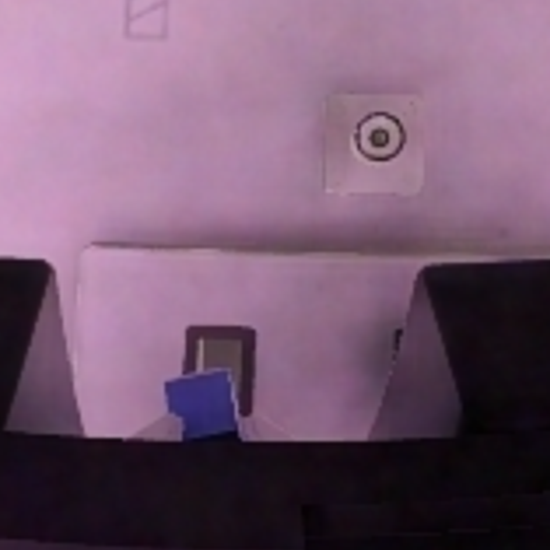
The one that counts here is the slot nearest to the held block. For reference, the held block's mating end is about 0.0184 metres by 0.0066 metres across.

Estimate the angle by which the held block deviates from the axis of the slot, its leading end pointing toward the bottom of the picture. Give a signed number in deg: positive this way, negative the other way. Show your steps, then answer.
Leading end at (210, 427)
10 mm back along its center line: (211, 441)
If it were straight, that would be at (205, 439)
The difference has a component of 2.9 px toward the bottom of the picture
At about 6.43 px/mm, that's 2.9 / 6.43 = 0.5 mm
Its back end leans asin(0.5 / 10) = 3° that way, so its leading end points toward the top of the picture
So: -3
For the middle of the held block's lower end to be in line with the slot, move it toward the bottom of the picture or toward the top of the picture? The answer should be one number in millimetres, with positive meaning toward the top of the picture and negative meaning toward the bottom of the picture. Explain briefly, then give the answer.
Leading end at (210, 427), slot at (217, 394)
Gap along the axis ≈ 17.9 mm
Pushed straight in, it lands at (218, 408)
Its miss has a component of 14.5 px toward the bottom of the picture
Scale that way ≈ 5.59 px/mm
Offset = 14.5 / 5.59 = 2.6 mm
So: +2.6
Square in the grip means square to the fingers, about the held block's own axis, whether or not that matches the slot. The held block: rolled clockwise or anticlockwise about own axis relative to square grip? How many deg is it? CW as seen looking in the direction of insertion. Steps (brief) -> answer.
Across its leading end, its midline runs from (189, 431) to (231, 422)
Square in the fingers, that would run from (189, 426) to (231, 427)
So it's rolled about 13° anticlockwise
So: 13° anticlockwise
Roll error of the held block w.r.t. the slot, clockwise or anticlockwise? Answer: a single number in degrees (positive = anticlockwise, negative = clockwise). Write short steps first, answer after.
Across its leading end, its midline runs from (189, 431) to (231, 422)
Matched to the slot, that would run from (189, 426) to (231, 427)
So it's rolled about 14° anticlockwise
So: +14
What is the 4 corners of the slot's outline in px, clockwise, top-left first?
(198, 338), (242, 340), (237, 449), (192, 446)
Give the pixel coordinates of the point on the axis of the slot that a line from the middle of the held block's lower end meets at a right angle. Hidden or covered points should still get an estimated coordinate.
(209, 411)
